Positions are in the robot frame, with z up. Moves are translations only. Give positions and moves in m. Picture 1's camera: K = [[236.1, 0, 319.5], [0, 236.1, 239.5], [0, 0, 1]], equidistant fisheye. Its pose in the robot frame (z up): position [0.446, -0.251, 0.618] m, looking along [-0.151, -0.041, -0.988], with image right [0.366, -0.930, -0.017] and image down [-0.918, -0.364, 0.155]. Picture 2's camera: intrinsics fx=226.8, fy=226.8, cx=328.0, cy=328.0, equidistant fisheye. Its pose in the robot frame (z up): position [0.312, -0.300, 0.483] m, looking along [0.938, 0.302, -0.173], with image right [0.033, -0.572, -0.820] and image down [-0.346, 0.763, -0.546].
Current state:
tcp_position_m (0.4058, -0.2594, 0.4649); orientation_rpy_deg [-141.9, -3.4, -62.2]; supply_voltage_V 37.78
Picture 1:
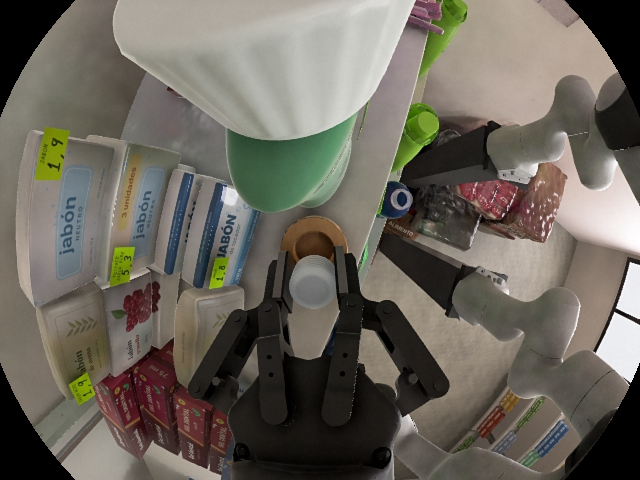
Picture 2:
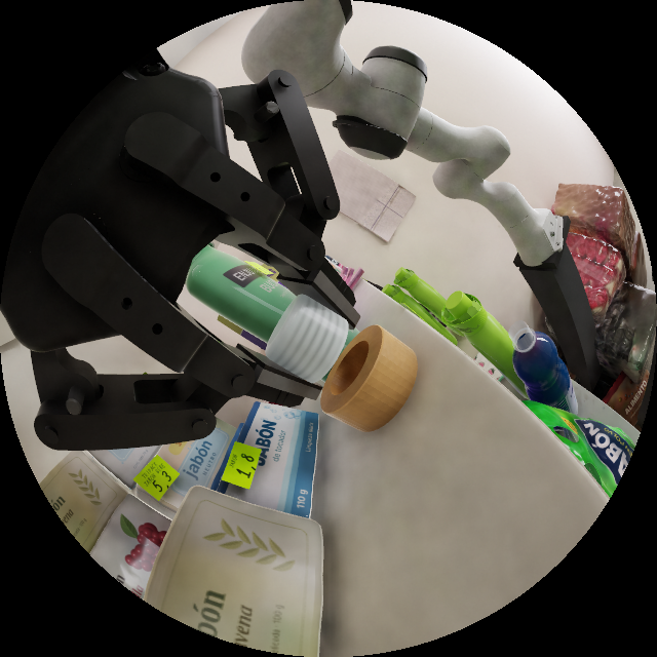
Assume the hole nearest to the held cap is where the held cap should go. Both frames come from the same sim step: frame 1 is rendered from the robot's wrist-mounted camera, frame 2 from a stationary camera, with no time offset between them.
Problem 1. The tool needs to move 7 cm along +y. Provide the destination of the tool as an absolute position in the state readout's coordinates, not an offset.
(0.4058, -0.1894, 0.4649)
